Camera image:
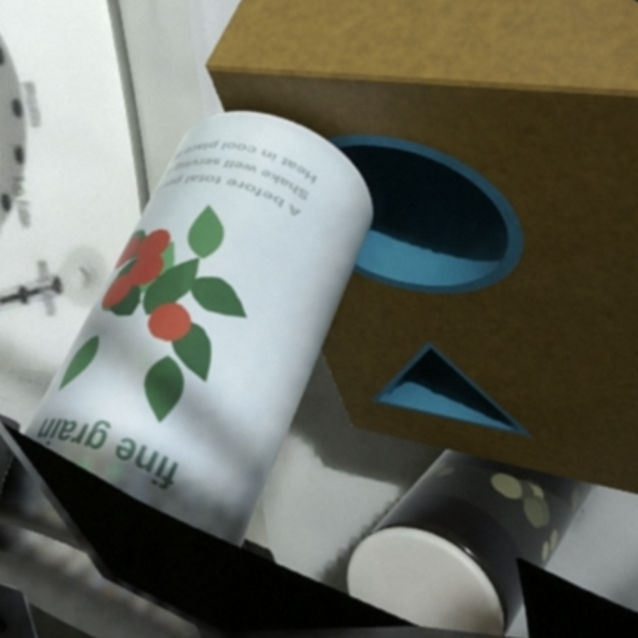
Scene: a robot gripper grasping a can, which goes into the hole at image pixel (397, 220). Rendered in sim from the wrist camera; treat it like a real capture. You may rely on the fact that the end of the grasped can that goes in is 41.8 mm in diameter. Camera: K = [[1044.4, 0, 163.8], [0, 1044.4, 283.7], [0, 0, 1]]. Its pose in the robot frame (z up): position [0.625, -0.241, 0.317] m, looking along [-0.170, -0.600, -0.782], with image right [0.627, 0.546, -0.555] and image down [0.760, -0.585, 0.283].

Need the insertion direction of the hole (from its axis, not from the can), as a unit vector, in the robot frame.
[-0.43, 0.42, -0.80]
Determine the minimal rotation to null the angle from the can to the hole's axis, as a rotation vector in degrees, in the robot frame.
[0, 1, 0]
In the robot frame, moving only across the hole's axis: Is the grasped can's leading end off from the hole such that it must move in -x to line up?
no
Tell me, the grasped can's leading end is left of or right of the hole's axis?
left
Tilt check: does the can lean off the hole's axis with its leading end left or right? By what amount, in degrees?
0°
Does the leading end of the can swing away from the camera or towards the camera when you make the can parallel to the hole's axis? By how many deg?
0°
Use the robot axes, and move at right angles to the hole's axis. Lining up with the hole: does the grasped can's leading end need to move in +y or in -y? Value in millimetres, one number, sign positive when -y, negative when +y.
-8.8
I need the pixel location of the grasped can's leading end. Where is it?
(277, 180)
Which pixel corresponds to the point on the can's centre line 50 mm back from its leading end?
(175, 388)
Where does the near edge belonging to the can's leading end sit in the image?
(297, 119)
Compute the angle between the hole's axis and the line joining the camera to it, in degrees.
55°
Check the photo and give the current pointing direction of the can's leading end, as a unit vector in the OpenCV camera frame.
[0.41, -0.79, 0.45]
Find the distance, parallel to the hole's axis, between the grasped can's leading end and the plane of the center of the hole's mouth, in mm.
1.9 mm
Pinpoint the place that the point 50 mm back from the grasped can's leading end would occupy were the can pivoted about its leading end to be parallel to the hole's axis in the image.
(177, 390)
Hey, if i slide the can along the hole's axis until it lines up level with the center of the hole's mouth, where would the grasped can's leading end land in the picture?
(280, 172)
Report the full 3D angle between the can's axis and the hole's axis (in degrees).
1°
